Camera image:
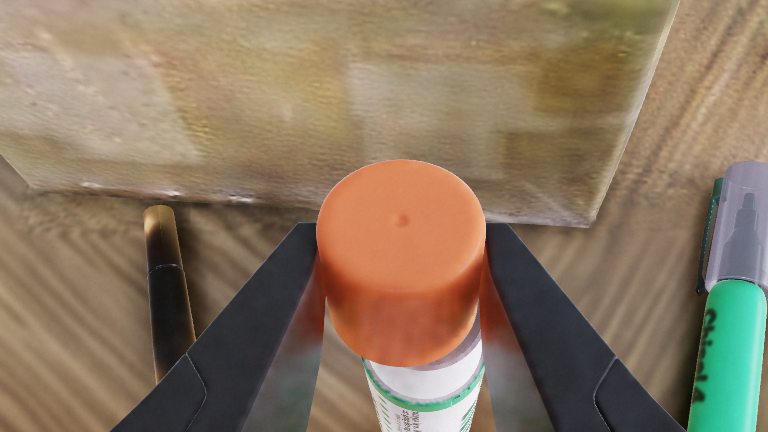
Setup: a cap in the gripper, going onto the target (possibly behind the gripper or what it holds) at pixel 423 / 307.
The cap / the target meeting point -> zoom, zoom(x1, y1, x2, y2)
zoom(250, 130, 550, 430)
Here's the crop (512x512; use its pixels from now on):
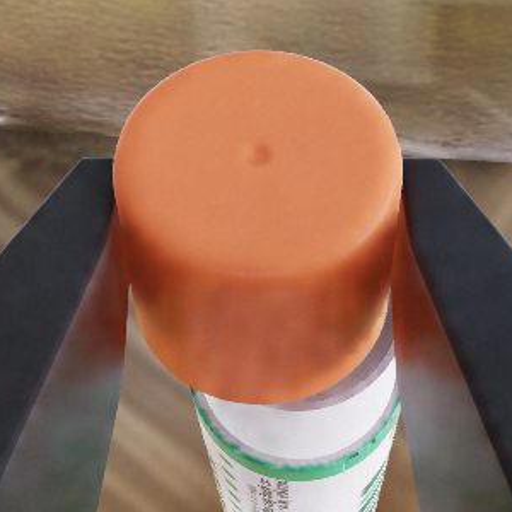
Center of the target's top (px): x=296, y=302
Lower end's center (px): x=260, y=288
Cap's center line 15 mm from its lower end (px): x=258, y=206
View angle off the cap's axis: 30°
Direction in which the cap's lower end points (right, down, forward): [0.03, 0.60, 0.80]
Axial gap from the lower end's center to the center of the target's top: 3.0 mm
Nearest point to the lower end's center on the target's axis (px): x=296, y=292
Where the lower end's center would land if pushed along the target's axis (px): x=261, y=299
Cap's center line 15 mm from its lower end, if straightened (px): x=255, y=228

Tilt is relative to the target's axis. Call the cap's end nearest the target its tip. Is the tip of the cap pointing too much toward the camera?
Yes

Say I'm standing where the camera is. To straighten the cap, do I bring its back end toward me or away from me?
Toward

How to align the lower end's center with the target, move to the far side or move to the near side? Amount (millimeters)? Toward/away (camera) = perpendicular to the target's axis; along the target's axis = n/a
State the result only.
0.6 mm to the near side

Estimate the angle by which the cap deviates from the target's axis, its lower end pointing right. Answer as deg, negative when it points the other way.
-1
